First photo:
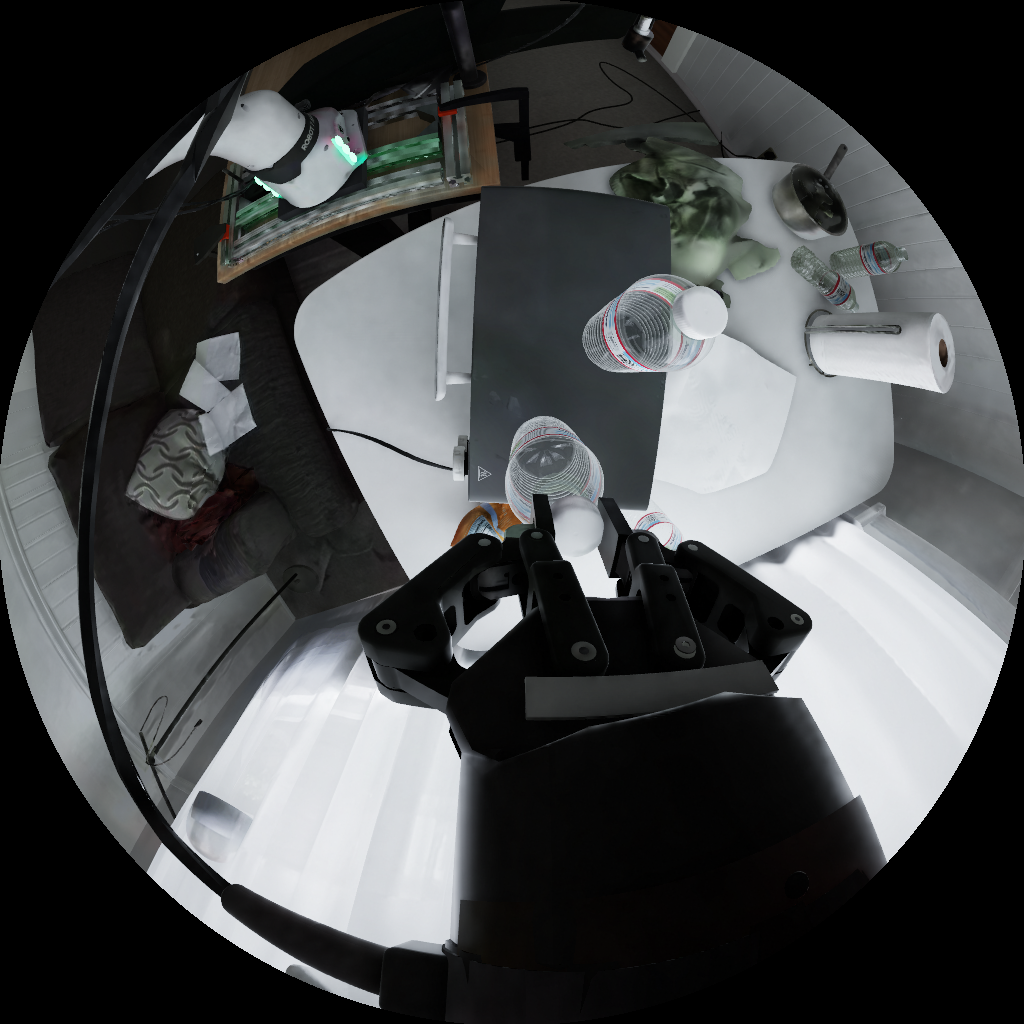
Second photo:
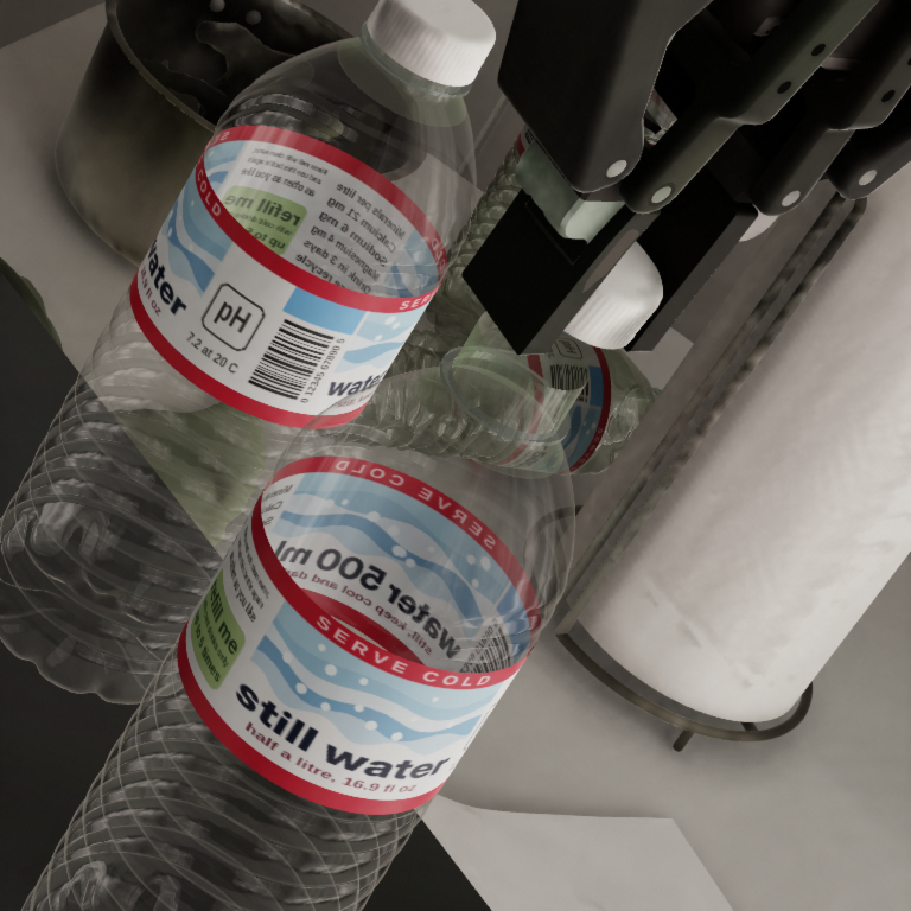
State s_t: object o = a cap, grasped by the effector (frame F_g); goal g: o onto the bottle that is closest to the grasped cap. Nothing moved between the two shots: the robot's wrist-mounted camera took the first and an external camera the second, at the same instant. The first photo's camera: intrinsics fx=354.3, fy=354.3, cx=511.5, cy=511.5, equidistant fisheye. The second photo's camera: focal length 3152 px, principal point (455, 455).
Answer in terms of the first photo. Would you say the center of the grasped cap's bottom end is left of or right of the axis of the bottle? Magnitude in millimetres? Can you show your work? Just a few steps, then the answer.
Leading end at (572, 521), bottle at (560, 505)
Gap along the axis ≈ 23.3 mm
Pushed straight on, it lands at (567, 504)
Its miss has a component of 7.2 px right
Scale that way ≈ 1.88 px/mm
Offset = 7.2 / 1.88 = 3.8 mm
Answer: 3.8 mm right
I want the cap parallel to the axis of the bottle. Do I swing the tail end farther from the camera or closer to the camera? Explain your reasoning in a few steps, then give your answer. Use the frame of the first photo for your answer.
If it were straight, the cap would be seen about 24° from end-on
It's seen about 31° from end-on
Its tail end leans 31 - 24 = 7° farther from the camera, so its leading end points closer to the camera
Answer: closer
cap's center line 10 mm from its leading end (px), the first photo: (575, 532)
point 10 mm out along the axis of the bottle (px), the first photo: (561, 512)
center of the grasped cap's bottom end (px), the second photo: (574, 296)
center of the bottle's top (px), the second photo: (507, 392)
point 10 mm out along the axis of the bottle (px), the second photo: (531, 353)
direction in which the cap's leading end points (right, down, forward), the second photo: [-0.55, 0.66, 0.52]
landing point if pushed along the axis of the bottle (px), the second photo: (517, 387)
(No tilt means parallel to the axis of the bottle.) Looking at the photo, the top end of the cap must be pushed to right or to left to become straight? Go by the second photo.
left
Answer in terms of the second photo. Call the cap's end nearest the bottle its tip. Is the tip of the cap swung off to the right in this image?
No.
